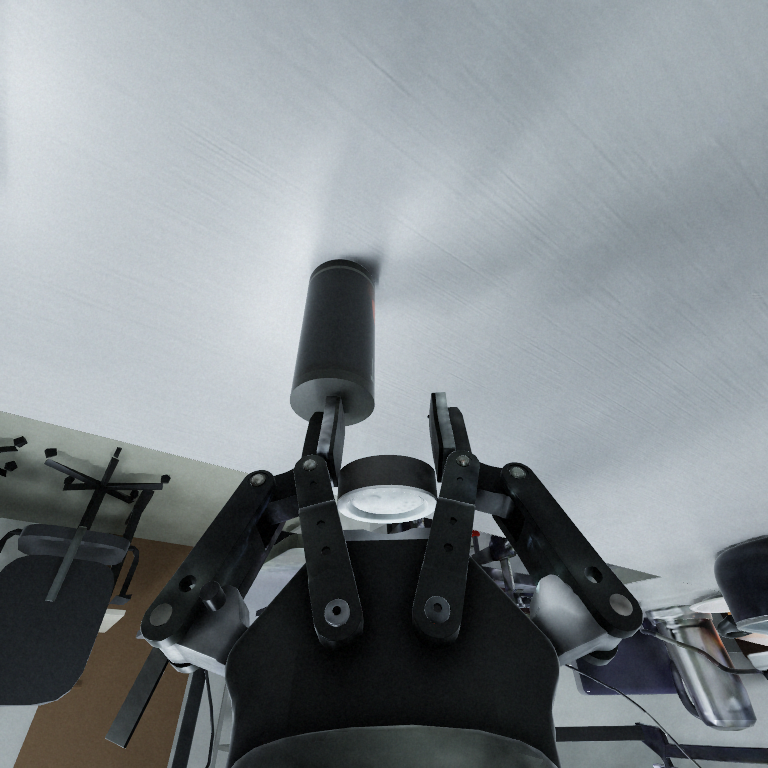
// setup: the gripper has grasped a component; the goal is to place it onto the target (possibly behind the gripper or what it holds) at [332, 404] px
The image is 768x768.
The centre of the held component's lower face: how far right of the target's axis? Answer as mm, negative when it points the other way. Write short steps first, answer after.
Leading end at (387, 476), target at (332, 404)
Gap along the axis ≈ 37.5 mm
Pushed straight on, it lands at (385, 404)
Its miss has a component of 53.0 px right
Scale that way ≈ 2.1 px/mm
Offset = 53.0 / 2.1 = 25.2 mm
So: 25.2
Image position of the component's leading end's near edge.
(390, 454)
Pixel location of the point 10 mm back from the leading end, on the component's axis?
(387, 500)
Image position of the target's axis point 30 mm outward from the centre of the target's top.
(327, 461)
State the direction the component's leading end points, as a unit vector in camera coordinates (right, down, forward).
[-0.01, -0.80, 0.60]
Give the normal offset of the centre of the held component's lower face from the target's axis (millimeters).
25.3 mm
